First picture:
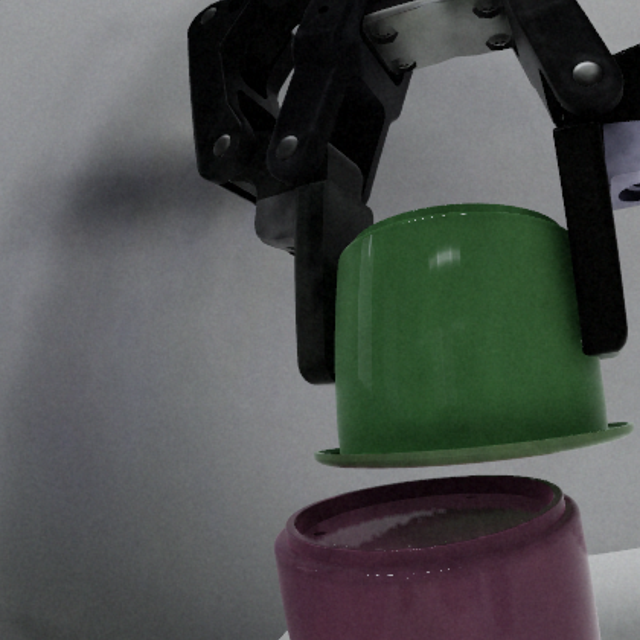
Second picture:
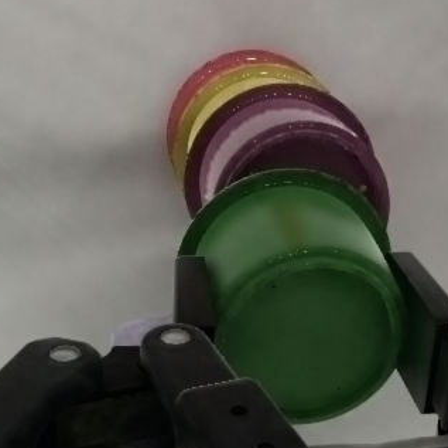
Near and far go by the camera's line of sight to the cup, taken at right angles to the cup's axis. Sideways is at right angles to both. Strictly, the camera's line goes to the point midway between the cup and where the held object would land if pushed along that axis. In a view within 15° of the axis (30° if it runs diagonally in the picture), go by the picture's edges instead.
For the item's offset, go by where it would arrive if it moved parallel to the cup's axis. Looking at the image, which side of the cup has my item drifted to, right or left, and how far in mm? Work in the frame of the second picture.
Left, 11 mm
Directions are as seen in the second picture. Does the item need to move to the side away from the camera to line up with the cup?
No
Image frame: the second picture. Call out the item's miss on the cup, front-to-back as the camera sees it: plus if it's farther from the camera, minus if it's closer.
+9 mm
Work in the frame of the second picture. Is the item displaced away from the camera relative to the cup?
Yes
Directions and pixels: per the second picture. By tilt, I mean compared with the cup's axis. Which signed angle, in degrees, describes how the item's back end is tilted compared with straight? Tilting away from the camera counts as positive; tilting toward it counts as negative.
+4.6°
